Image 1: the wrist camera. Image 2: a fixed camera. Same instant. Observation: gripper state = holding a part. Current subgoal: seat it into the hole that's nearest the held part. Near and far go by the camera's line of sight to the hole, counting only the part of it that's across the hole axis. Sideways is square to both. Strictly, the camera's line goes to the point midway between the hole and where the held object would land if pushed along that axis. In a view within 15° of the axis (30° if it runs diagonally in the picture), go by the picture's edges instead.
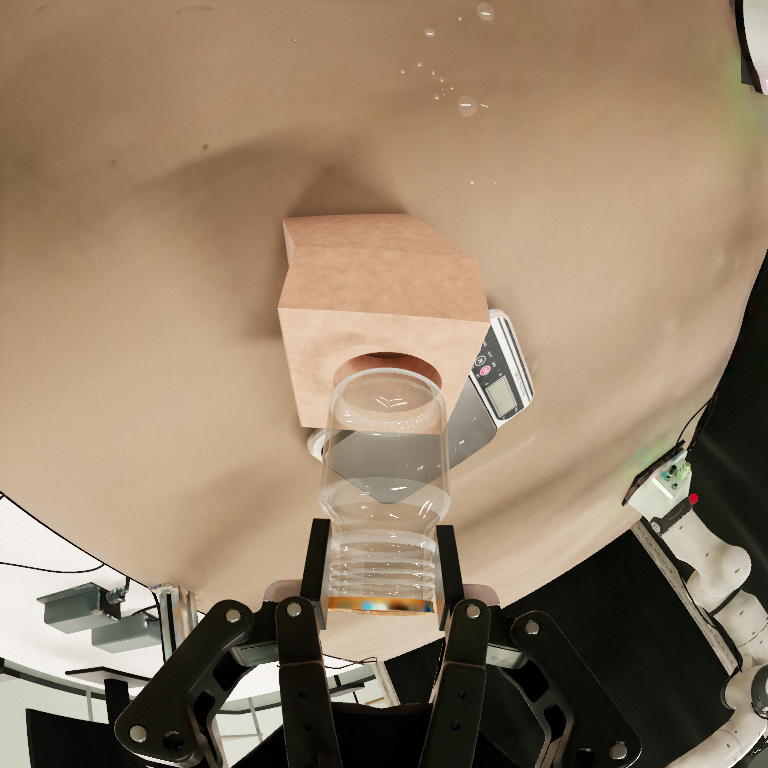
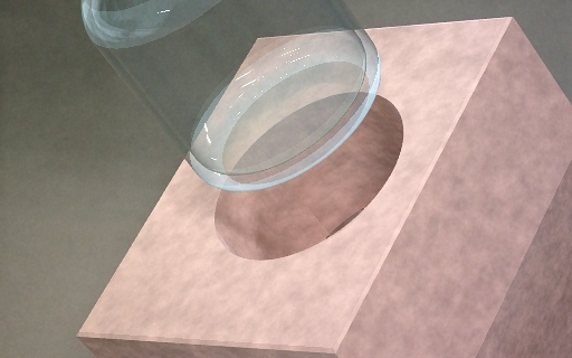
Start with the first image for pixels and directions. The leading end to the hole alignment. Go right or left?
left
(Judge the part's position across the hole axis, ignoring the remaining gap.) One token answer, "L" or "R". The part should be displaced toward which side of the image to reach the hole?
L
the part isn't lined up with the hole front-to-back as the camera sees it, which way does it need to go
back, away from the camera
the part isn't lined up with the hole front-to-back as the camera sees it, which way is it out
forward, toward the camera
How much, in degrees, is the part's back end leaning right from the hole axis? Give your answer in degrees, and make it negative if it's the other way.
-1
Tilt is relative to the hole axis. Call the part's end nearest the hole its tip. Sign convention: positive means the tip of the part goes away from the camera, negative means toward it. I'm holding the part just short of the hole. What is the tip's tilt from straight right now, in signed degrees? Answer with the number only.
3
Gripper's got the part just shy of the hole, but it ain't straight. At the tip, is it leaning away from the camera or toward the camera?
Away
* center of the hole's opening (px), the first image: (387, 385)
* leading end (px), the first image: (388, 398)
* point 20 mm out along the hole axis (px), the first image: (386, 419)
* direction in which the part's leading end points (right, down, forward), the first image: [0.04, -0.80, 0.59]
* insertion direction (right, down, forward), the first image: [0.02, -0.83, 0.55]
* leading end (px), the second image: (294, 121)
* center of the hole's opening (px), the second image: (307, 173)
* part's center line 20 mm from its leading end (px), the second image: (253, 65)
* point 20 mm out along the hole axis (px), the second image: (265, 121)
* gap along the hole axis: 12 mm
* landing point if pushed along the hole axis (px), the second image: (319, 152)
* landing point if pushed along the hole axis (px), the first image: (388, 378)
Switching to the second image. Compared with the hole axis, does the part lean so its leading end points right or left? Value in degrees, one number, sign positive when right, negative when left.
-1
